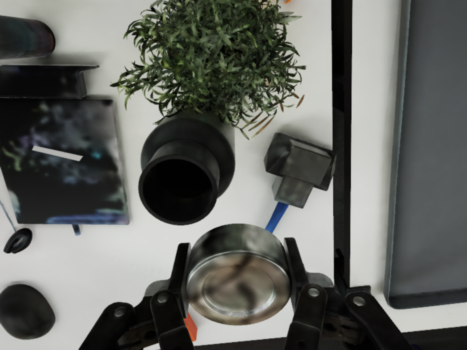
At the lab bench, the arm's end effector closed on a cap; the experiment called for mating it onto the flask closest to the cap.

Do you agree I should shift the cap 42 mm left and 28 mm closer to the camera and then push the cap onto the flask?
No. Tilt the cap's back end 5° closer to the camera, pivoting on its leading end. Then make that move, and slide it straight on.
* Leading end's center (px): (237, 261)
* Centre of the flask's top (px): (177, 191)
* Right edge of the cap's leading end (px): (284, 266)
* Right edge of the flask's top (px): (217, 197)
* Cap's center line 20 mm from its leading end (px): (238, 288)
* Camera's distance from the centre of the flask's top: 19.2 cm
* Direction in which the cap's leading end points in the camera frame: [-0.01, -0.48, 0.88]
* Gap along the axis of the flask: 24 mm
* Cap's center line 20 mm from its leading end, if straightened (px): (238, 285)
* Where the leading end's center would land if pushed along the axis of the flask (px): (237, 237)
